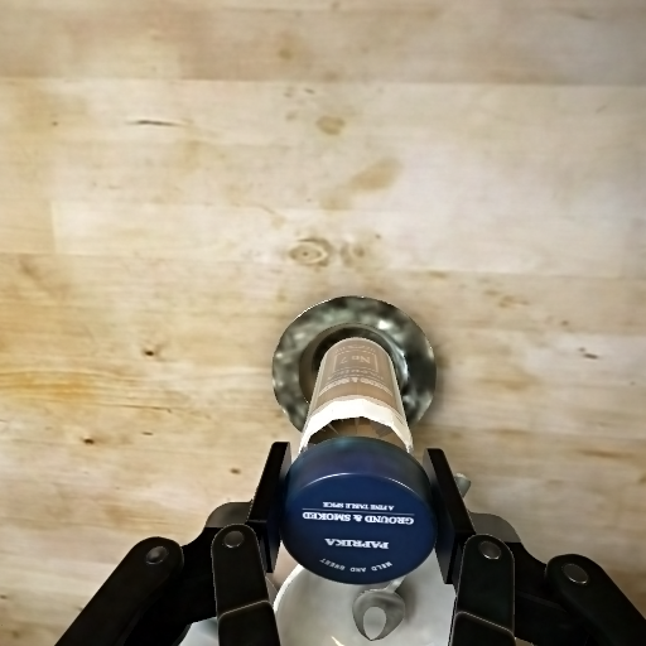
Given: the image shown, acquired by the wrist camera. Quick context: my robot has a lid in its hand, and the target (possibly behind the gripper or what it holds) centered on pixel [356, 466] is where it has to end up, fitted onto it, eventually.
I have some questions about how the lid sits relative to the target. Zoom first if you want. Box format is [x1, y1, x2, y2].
[240, 376, 510, 646]
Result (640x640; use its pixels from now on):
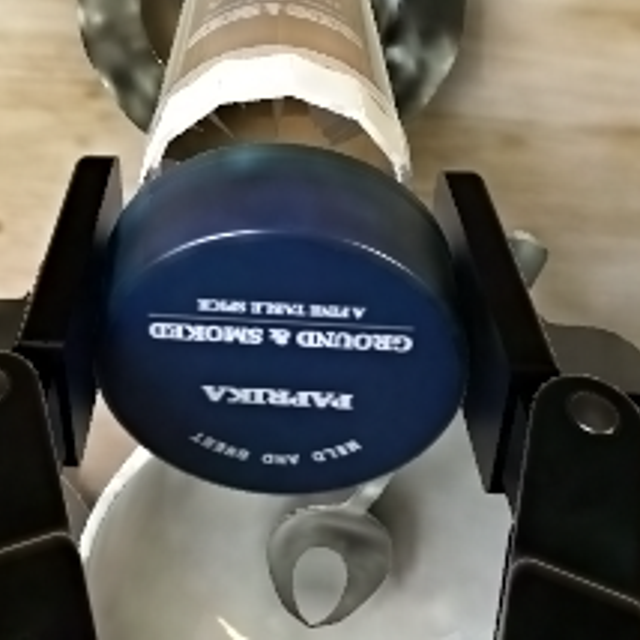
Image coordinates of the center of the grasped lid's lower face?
[276, 281]
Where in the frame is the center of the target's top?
[275, 215]
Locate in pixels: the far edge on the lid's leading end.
[278, 401]
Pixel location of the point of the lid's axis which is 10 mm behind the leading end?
[277, 337]
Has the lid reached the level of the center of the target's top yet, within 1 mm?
No
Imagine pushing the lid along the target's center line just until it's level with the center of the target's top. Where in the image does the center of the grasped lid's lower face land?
[276, 225]
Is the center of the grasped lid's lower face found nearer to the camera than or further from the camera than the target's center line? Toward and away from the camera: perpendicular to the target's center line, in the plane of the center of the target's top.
Further
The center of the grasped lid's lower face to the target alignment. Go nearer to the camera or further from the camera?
Nearer
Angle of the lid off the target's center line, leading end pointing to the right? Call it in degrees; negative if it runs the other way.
0.0
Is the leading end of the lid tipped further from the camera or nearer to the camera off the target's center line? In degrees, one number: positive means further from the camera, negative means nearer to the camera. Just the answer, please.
-10.0
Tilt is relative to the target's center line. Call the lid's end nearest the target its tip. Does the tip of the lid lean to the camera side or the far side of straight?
It leans to the camera side, by 10.0°.
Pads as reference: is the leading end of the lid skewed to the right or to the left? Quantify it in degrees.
0.9° right
